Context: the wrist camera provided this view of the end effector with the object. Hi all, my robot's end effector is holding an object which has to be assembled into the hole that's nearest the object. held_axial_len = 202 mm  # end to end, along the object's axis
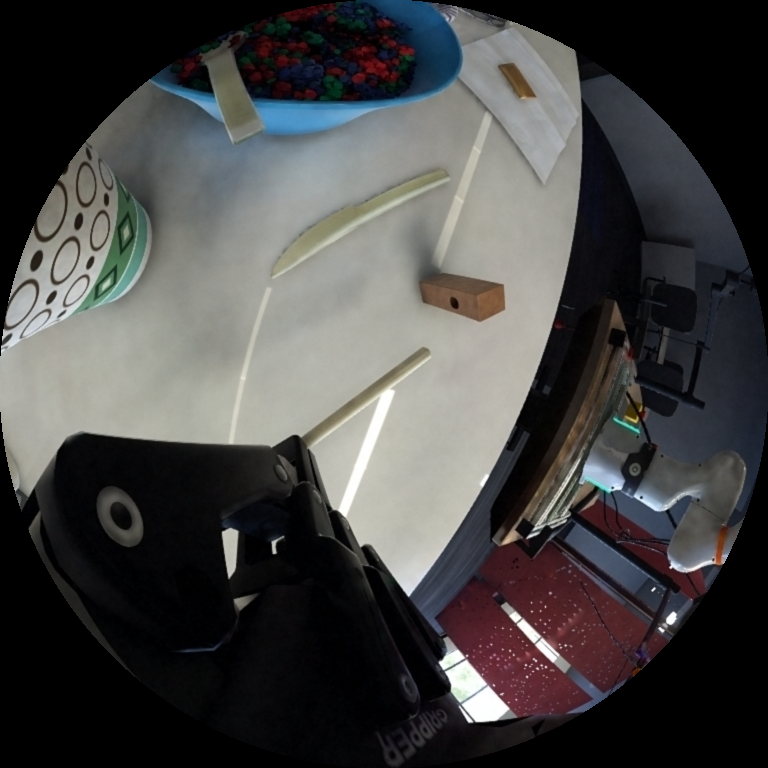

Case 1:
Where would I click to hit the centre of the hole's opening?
(454, 303)
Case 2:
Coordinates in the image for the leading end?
(427, 351)
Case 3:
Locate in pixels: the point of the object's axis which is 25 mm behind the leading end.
(391, 378)
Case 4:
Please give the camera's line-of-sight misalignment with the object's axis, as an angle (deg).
60°
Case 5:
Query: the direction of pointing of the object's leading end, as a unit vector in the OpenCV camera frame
[0.75, -0.57, 0.32]
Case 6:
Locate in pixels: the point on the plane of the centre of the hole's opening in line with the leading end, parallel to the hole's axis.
(470, 329)
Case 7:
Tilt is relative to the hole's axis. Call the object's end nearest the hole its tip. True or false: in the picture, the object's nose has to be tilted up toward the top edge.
False
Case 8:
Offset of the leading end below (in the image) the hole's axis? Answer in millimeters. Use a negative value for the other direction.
17.9
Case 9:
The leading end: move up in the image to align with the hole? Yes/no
yes
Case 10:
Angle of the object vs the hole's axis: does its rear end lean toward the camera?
yes
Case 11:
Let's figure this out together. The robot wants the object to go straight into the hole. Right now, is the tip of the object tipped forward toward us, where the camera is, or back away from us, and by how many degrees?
Back away from us, 4 degrees.
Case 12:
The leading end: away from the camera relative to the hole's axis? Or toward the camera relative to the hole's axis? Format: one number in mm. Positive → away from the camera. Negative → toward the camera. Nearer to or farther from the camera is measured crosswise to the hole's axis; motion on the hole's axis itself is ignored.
-3.2
